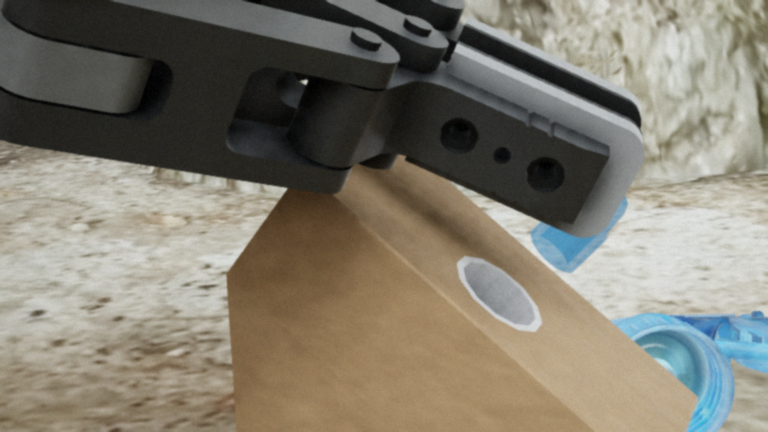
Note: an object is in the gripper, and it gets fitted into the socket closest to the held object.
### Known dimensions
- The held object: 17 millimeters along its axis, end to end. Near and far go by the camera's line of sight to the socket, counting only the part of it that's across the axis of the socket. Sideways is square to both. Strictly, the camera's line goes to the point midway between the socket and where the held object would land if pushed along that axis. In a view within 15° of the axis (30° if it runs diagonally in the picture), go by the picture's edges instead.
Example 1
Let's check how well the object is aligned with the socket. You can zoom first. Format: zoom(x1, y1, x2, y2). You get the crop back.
zoom(440, 180, 620, 360)
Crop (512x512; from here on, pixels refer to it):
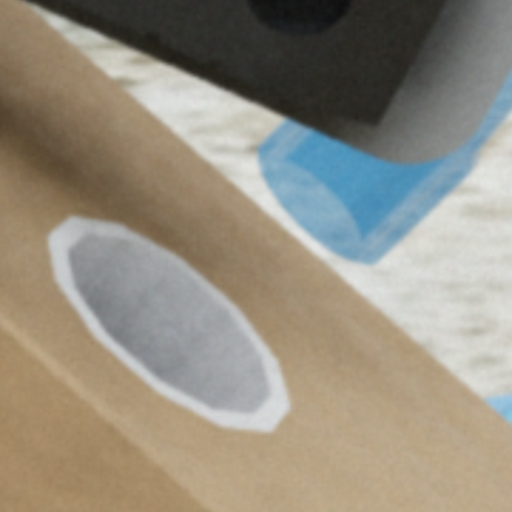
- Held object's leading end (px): [317, 205]
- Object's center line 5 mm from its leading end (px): [367, 155]
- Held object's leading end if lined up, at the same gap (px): [293, 177]
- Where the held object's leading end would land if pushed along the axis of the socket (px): [192, 349]
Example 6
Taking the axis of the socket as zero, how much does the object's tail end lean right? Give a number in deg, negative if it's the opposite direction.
4
